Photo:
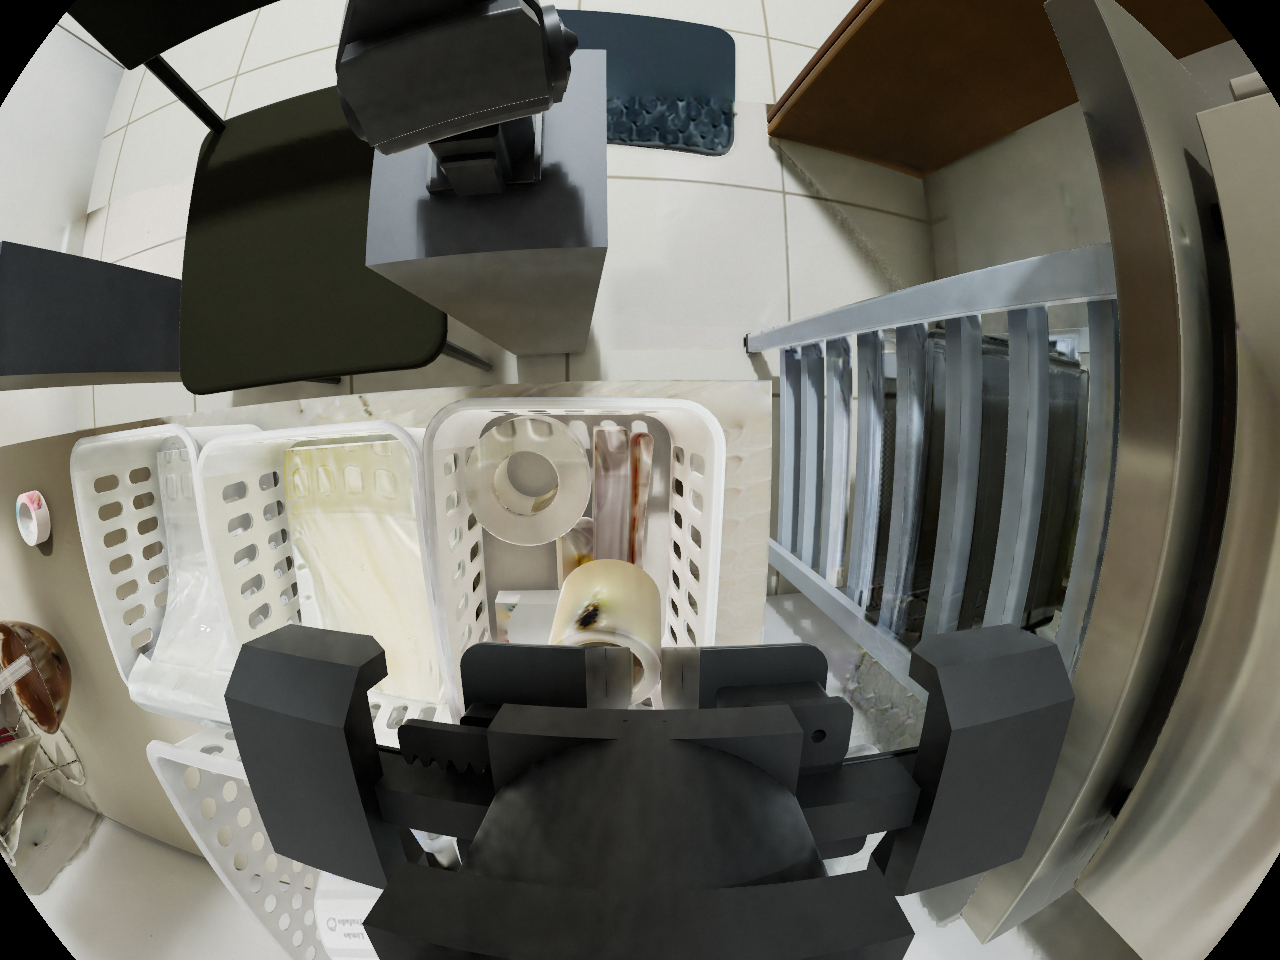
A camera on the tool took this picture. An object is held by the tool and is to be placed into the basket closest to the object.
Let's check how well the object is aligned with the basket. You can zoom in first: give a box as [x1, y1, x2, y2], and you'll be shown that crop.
[240, 260, 940, 960]
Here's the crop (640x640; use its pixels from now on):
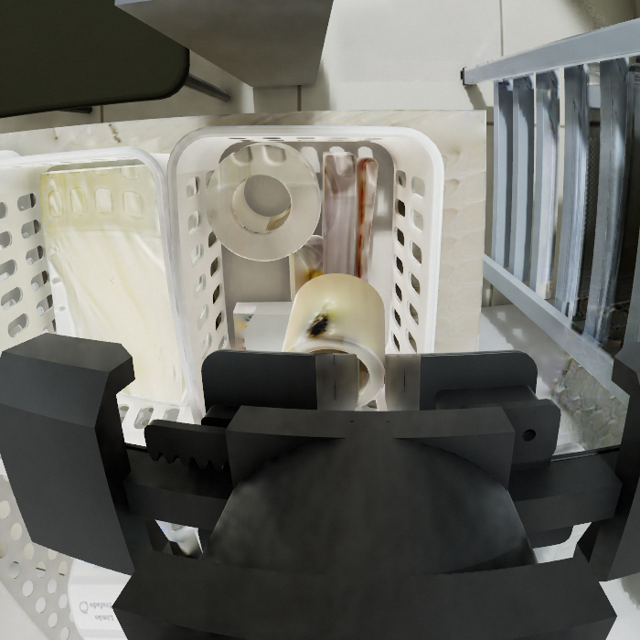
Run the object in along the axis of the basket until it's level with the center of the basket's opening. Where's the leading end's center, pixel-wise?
(337, 302)
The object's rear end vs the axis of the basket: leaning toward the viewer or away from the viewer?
Away
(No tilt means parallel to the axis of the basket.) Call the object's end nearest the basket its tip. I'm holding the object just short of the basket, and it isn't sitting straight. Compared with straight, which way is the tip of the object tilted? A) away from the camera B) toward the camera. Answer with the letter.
B
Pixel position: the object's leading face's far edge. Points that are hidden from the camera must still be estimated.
(342, 345)
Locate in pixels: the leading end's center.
(338, 311)
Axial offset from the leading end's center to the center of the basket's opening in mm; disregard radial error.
10.8 mm
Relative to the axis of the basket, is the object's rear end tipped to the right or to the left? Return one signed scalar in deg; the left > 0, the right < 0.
8.9
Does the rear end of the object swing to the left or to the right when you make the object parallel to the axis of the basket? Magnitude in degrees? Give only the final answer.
8.9° right
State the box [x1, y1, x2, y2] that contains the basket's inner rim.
[173, 136, 437, 436]
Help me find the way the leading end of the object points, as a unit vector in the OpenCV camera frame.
[0.02, -0.41, 0.91]
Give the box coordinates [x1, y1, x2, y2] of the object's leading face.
[293, 273, 384, 345]
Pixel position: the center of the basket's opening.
(306, 305)
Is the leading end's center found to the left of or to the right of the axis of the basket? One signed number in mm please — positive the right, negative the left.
13.9
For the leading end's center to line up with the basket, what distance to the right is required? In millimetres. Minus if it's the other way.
-13.9
